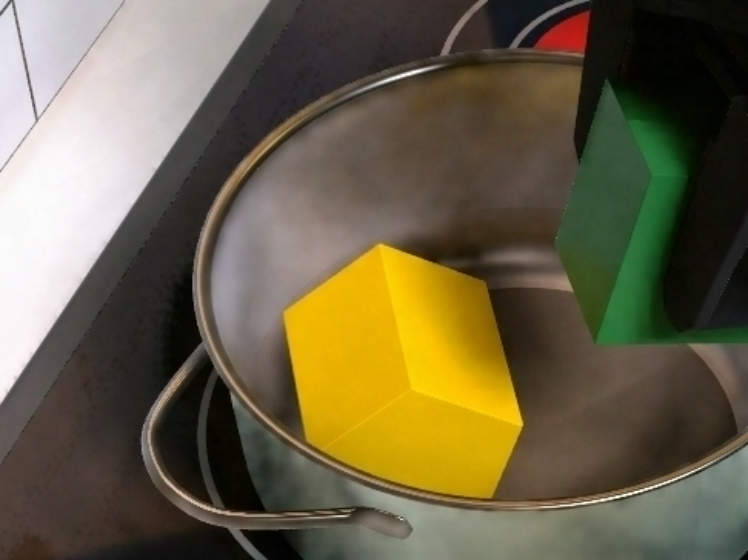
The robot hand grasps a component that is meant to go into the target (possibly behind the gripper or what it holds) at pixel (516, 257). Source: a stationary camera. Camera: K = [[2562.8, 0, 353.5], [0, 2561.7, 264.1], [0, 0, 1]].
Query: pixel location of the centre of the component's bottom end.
[674, 293]

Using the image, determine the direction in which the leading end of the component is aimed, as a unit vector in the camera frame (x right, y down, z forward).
[-0.19, 0.75, 0.63]

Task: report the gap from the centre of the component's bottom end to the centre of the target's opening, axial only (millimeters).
11.7 mm

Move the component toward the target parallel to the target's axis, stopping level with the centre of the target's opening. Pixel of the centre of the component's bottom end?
[672, 339]

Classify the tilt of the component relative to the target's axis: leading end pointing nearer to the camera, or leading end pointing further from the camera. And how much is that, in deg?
nearer, 6°

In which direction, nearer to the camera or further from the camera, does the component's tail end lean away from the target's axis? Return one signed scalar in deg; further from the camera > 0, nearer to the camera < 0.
6

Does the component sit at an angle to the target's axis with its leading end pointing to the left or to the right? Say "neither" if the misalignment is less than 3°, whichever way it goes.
left

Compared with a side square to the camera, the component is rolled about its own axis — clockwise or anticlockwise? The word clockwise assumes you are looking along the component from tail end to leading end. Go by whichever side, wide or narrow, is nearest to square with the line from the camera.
anticlockwise

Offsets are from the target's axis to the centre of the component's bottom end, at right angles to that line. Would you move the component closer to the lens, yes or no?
No

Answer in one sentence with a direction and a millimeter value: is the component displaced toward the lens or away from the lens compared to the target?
It is displaced 20.4 mm toward the lens.

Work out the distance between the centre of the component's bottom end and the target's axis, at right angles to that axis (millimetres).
35.0 mm
